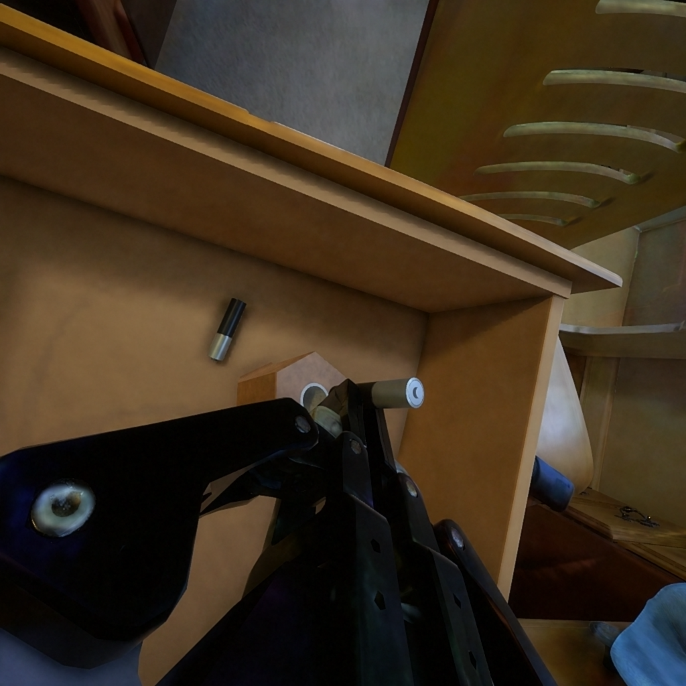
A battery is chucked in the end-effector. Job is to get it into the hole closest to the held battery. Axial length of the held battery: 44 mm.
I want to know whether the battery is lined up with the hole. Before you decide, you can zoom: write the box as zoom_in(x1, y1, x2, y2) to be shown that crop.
zoom_in(260, 320, 440, 500)
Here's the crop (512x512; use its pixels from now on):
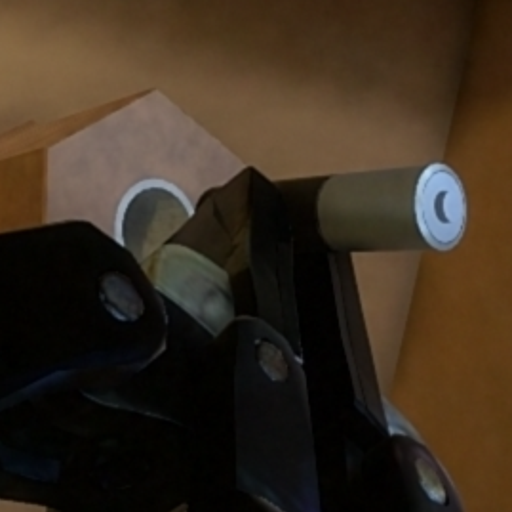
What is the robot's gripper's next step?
Tilt the battery's back end 3° toward the top of the picture, pivoting on its leading end. Shift the battery 5.9 mm to the far side. Then push it straight in.
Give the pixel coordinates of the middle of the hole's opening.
(158, 231)
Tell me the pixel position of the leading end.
(216, 220)
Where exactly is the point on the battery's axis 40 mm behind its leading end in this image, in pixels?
(426, 209)
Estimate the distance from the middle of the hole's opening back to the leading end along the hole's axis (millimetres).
23.5 mm
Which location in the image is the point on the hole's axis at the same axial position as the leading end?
(245, 219)
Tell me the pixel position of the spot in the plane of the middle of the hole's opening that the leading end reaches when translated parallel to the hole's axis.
(130, 232)
